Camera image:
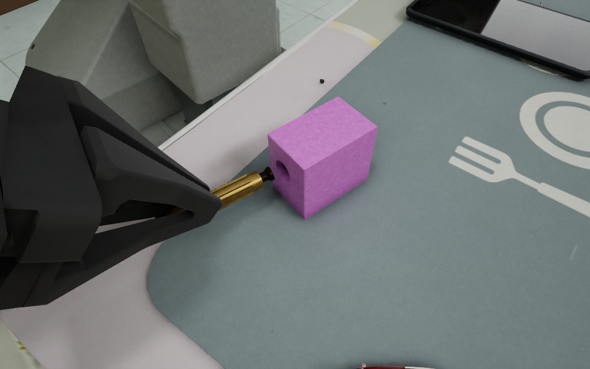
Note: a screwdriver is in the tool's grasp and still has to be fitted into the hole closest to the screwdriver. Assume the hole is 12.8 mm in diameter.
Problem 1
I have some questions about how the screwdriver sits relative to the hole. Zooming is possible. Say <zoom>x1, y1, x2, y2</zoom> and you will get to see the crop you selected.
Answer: <zoom>220, 120, 320, 220</zoom>
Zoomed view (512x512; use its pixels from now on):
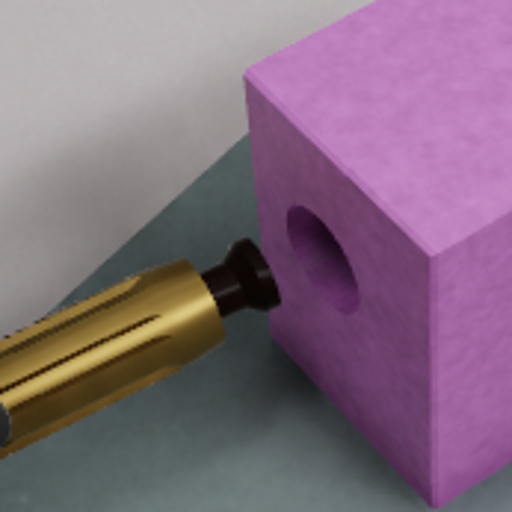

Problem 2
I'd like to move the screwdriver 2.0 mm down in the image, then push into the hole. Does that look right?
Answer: No. Swing the screwdriver's rear end 4° down in the image and 6° closer to the camera, pivoting on its leading end. Then make that move, and guide it straight in.

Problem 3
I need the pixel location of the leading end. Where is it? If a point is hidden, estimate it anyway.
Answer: (264,270)

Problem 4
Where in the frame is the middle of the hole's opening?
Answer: (322,260)

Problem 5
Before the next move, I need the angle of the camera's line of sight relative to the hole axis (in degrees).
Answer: 69°

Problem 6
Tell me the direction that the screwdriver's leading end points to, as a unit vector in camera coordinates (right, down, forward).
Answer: [0.86, -0.44, 0.27]

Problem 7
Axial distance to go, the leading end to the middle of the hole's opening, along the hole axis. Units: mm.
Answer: 6.1 mm

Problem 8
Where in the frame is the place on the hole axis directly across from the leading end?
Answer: (273,288)

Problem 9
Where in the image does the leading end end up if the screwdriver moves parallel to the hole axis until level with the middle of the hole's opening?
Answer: (313,242)

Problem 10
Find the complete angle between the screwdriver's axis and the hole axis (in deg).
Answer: 7°
